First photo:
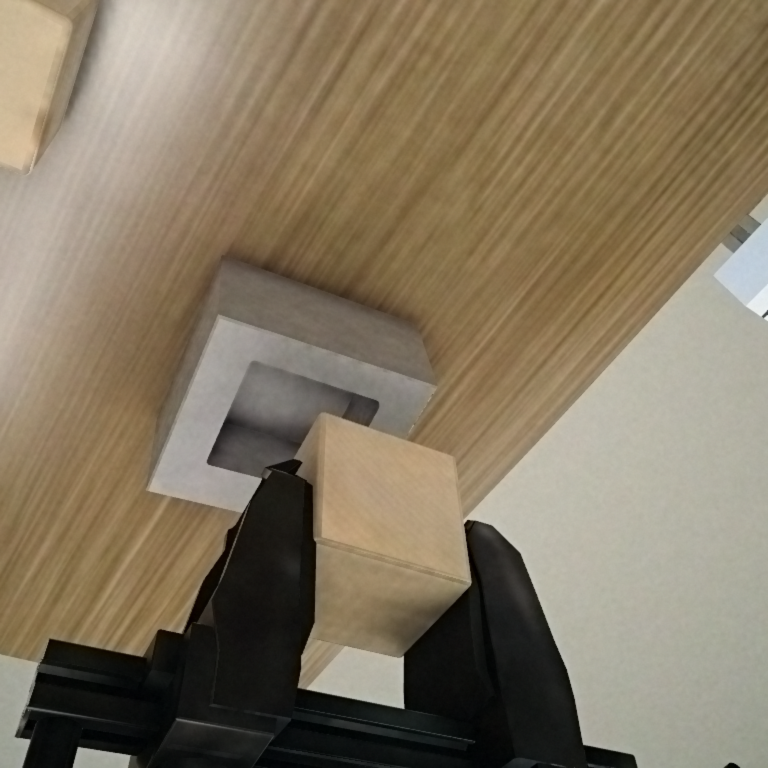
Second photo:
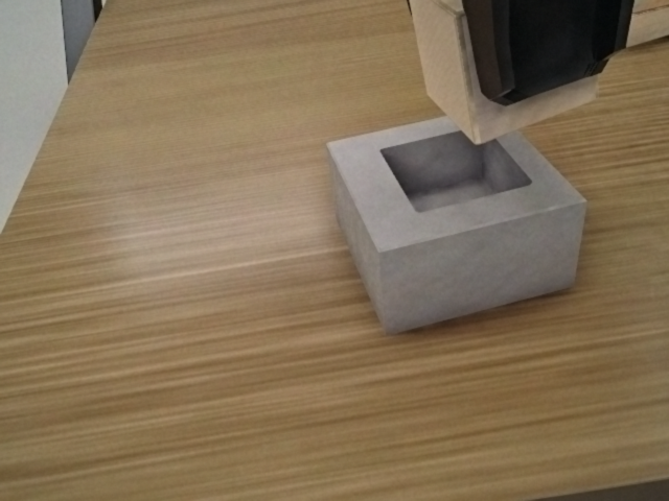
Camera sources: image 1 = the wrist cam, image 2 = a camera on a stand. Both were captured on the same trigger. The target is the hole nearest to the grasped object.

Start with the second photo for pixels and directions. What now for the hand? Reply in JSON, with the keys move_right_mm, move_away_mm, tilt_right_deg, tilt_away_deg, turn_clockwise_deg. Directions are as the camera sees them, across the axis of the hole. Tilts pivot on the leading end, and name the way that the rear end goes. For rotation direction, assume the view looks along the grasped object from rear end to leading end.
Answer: {"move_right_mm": -13.0, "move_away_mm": 5.2, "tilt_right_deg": 9, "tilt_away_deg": 1, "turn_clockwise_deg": 1}

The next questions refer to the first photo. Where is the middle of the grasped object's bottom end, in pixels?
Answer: (361, 479)

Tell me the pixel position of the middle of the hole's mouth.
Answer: (293, 432)

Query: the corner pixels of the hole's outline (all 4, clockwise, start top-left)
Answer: (251, 359), (384, 401), (329, 495), (203, 464)

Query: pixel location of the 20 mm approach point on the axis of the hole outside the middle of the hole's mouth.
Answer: (297, 491)

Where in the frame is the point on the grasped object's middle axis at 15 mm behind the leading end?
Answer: (361, 537)

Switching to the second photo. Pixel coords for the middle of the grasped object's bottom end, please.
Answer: (508, 96)

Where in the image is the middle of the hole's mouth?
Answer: (453, 165)

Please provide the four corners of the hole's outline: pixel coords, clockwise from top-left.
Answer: (378, 149), (483, 125), (537, 184), (416, 213)

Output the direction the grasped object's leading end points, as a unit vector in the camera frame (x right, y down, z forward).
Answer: [0.26, 0.75, 0.60]

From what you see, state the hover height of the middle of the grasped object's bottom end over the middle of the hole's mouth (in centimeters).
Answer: 2.26

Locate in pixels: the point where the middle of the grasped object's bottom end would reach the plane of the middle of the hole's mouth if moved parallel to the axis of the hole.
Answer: (503, 177)

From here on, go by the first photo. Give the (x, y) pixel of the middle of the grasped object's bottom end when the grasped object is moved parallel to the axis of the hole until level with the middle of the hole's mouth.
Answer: (349, 413)
